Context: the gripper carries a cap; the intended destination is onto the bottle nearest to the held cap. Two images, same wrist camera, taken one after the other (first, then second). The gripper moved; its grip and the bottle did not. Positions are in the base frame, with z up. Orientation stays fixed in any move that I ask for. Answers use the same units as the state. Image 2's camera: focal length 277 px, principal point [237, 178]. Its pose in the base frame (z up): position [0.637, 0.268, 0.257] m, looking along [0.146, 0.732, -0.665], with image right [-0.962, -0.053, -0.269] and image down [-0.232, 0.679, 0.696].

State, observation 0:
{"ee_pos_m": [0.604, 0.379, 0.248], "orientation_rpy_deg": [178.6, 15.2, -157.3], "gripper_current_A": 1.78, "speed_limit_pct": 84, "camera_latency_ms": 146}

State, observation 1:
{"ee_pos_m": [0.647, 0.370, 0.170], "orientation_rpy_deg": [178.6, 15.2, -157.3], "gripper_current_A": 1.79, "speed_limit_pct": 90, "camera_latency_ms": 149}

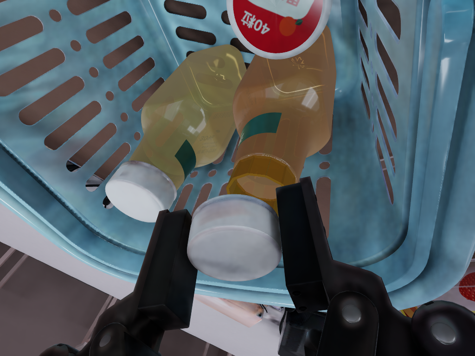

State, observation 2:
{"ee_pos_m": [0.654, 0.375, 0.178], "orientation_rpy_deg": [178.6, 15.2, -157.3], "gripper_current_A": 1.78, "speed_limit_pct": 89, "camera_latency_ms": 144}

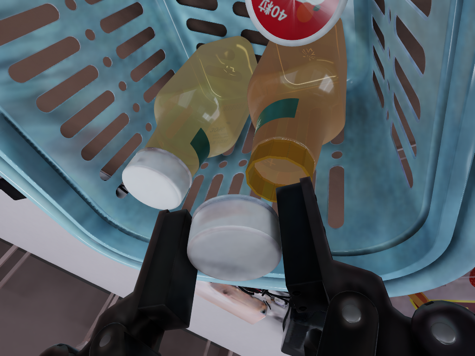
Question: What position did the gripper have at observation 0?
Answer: [0.604, 0.379, 0.248]

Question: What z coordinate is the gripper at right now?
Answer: 0.178 m
